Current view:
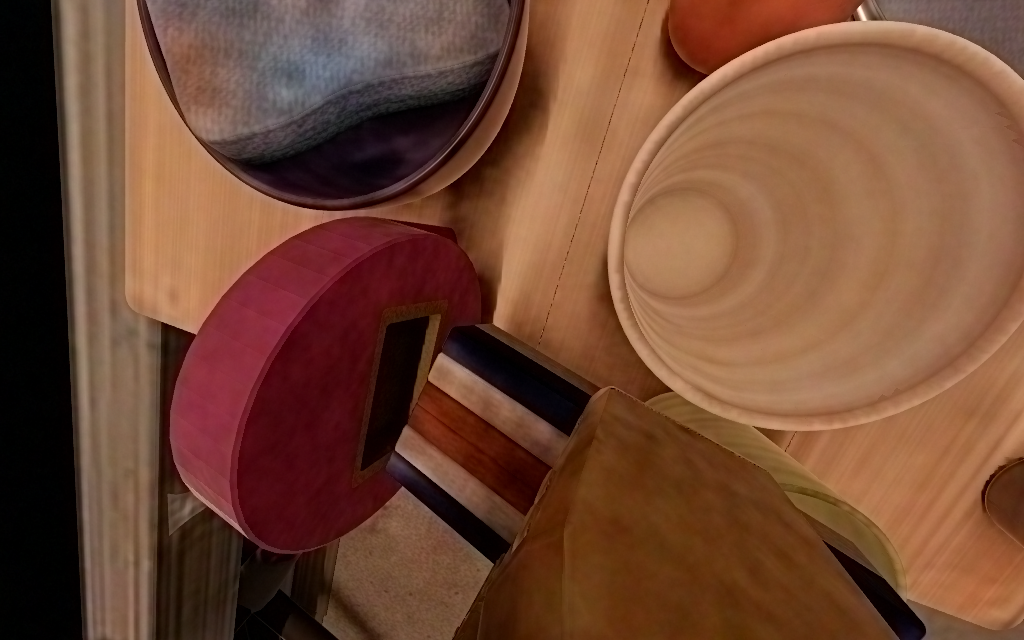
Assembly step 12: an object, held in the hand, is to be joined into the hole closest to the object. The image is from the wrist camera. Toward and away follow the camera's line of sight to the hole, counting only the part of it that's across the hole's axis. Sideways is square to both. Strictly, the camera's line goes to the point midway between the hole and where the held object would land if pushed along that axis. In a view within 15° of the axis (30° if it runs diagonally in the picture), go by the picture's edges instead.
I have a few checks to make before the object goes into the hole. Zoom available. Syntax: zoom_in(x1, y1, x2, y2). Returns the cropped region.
zoom_in(250, 150, 590, 490)
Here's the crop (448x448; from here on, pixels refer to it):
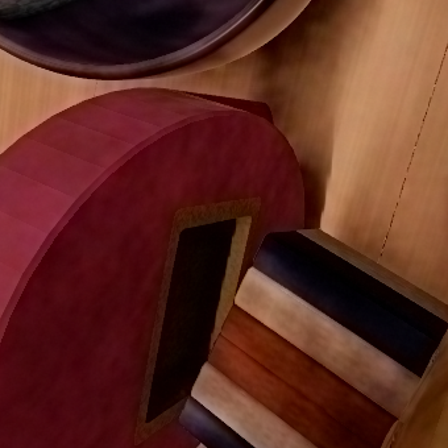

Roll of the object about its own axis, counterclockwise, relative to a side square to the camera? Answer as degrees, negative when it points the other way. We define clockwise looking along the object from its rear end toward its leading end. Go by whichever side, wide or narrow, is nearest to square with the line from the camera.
29

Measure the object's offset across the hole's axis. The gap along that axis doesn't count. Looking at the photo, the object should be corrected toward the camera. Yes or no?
No

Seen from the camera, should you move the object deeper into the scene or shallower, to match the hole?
Deeper

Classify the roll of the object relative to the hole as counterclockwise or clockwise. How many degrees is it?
6 degrees clockwise

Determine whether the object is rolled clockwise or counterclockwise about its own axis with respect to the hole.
Clockwise

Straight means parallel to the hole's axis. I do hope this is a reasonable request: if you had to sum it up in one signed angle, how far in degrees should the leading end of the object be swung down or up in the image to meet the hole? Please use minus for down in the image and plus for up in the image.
-9°

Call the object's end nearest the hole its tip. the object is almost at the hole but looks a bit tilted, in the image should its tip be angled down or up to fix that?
its tip should be angled down.

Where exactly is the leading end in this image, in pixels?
(250, 318)

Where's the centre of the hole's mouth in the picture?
(201, 314)

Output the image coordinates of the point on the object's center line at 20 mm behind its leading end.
(307, 360)

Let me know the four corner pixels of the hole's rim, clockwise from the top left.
(180, 229), (252, 214), (216, 375), (144, 425)

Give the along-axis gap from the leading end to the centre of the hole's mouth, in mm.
17.8

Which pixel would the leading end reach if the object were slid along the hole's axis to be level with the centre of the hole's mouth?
(199, 294)

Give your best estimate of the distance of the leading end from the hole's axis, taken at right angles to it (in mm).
7.9
